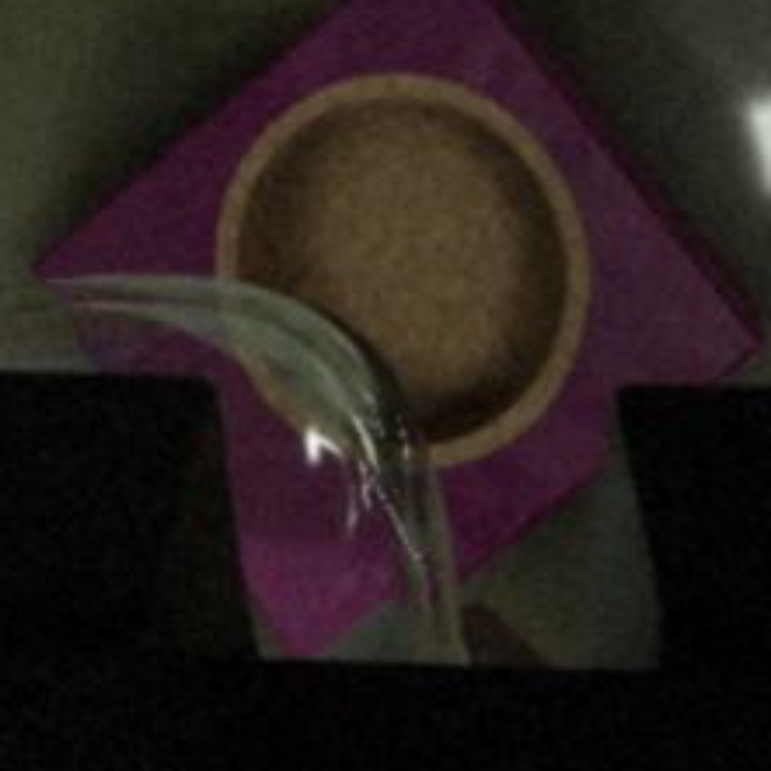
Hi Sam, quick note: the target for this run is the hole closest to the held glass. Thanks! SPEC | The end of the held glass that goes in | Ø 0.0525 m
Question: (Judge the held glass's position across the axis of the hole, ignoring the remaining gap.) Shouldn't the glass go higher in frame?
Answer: Yes
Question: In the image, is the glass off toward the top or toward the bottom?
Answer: Bottom
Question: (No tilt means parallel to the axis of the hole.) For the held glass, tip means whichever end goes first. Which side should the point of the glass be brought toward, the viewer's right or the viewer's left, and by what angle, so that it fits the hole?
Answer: The viewer's right, 3.4°
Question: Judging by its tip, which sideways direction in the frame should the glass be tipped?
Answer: Right
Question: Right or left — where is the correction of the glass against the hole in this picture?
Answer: Right
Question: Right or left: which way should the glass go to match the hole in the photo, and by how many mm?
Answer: Right, 11.9 mm
